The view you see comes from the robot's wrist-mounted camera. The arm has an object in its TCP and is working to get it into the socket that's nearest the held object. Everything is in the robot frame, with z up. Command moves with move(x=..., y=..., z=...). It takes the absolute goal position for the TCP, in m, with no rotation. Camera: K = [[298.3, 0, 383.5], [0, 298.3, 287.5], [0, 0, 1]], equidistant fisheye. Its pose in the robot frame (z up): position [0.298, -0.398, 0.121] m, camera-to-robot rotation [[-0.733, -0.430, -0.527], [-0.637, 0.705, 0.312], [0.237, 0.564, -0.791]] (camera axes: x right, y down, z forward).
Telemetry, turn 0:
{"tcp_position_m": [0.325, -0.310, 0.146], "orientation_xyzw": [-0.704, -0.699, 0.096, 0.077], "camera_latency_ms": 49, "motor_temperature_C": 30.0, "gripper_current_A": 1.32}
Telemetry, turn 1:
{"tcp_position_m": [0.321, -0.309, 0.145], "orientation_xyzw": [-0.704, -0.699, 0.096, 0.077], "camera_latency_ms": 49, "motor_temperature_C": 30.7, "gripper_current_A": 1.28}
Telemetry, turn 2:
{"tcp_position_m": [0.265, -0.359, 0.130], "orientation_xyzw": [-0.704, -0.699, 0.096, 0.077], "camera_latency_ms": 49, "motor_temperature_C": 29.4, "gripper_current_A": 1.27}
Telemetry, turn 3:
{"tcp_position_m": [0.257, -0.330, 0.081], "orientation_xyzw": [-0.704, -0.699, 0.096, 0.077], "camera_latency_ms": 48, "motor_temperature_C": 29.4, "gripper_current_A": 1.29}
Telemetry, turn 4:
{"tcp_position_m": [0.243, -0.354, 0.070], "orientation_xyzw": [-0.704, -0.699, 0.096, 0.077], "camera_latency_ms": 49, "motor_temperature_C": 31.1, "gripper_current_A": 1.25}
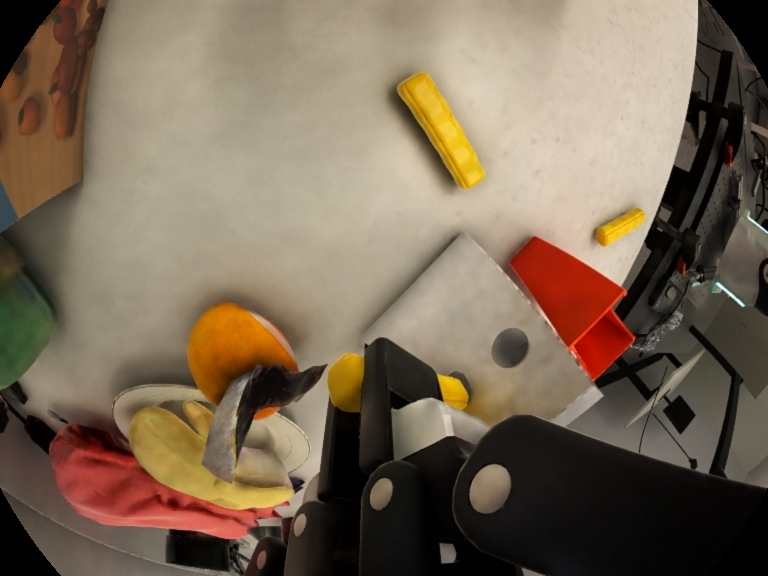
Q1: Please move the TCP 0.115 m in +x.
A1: move(x=0.358, y=-0.354, z=0.070)
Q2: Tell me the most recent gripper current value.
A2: 1.25 A
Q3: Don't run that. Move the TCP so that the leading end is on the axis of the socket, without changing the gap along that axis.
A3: move(x=0.243, y=-0.354, z=0.068)
